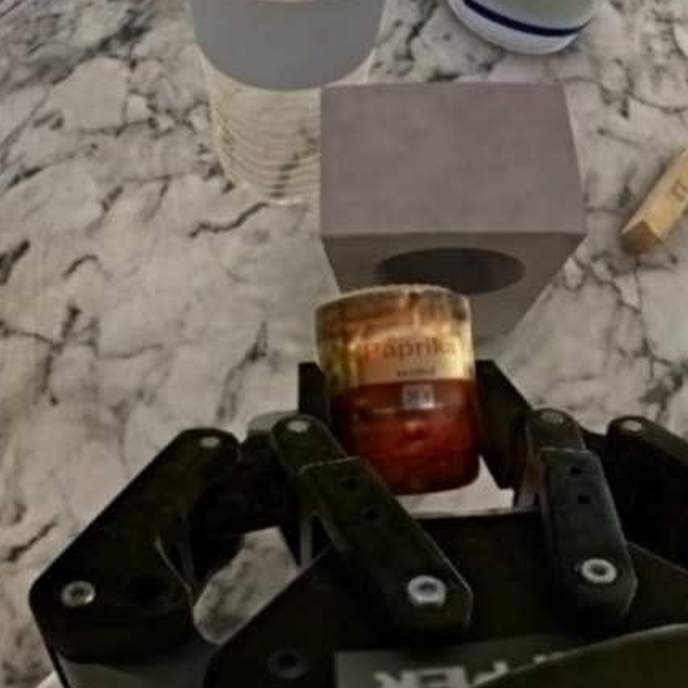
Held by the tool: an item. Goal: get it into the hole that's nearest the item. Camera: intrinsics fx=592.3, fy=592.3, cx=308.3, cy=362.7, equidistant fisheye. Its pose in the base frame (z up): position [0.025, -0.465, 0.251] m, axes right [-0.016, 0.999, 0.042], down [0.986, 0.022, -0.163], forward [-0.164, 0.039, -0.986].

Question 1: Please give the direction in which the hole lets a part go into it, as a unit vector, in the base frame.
[-1.00, 0.00, 0.00]
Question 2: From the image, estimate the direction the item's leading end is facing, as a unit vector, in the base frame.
[-1.00, -0.09, 0.03]
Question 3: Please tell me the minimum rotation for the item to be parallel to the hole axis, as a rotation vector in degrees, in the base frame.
[0, -1, -5]
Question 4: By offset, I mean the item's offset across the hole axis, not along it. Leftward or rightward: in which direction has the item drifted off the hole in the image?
Leftward
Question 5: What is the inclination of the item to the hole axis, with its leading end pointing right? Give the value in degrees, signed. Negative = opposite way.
-4
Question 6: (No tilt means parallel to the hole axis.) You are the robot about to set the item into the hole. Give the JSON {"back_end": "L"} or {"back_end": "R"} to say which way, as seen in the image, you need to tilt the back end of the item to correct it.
{"back_end": "L"}
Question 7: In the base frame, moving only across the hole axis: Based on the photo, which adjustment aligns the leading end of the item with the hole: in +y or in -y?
+y
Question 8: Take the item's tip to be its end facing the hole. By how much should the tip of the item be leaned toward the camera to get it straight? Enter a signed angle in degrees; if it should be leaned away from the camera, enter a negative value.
-3°
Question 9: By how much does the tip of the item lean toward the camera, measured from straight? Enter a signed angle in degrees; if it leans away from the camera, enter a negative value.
3°
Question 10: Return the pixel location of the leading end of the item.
[389, 299]
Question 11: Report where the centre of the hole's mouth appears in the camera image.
[448, 275]
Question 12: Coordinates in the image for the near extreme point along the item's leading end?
[385, 281]
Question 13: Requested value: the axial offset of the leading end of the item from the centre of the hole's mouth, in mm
7.2 mm
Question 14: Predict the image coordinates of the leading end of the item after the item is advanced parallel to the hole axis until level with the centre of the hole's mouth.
[389, 275]
